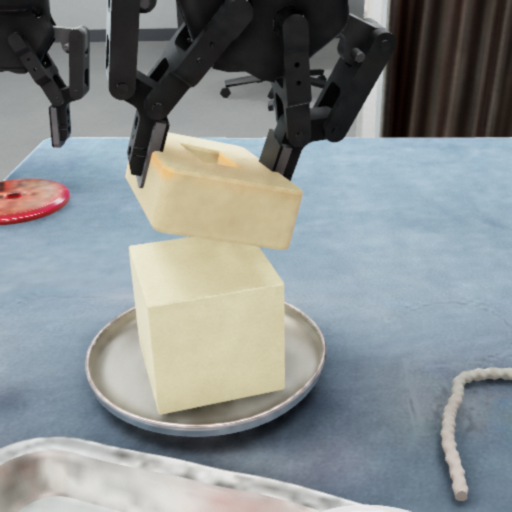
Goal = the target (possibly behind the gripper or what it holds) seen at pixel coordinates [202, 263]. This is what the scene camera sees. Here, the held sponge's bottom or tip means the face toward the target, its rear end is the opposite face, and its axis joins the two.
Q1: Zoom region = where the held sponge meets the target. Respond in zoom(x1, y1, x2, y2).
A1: zoom(50, 70, 350, 370)
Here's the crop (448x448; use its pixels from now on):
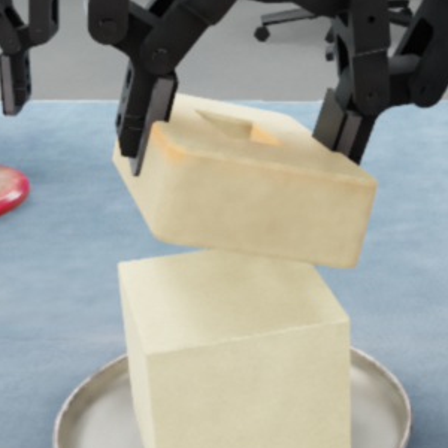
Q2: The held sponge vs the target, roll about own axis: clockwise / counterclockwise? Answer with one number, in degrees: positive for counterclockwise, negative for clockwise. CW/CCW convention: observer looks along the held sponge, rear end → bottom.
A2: 0
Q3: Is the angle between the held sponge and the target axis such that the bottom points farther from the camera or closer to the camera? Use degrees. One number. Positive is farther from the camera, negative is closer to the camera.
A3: -9
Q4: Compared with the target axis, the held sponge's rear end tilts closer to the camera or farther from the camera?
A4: Farther
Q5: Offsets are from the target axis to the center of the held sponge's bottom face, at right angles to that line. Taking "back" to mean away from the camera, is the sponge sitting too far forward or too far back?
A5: too far back
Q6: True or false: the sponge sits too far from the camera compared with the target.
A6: True
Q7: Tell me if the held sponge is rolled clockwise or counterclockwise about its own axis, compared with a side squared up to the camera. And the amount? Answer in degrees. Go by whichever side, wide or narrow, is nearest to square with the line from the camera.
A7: Counterclockwise, 16 degrees
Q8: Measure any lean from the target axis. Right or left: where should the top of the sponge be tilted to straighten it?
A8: left
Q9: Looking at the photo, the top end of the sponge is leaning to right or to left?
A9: right
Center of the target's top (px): (227, 288)
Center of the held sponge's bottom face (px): (223, 211)
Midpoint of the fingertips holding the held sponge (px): (230, 174)
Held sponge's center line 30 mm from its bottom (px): (241, 128)
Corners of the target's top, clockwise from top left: (115, 261), (294, 235), (352, 318), (144, 352)
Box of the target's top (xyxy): [115, 235, 352, 352]
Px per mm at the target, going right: 2.8
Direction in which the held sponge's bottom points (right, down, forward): [-0.23, 0.93, 0.28]
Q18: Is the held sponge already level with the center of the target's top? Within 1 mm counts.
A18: No
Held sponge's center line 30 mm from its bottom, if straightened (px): (219, 130)
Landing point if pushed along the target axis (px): (228, 278)
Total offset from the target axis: 7.9 mm
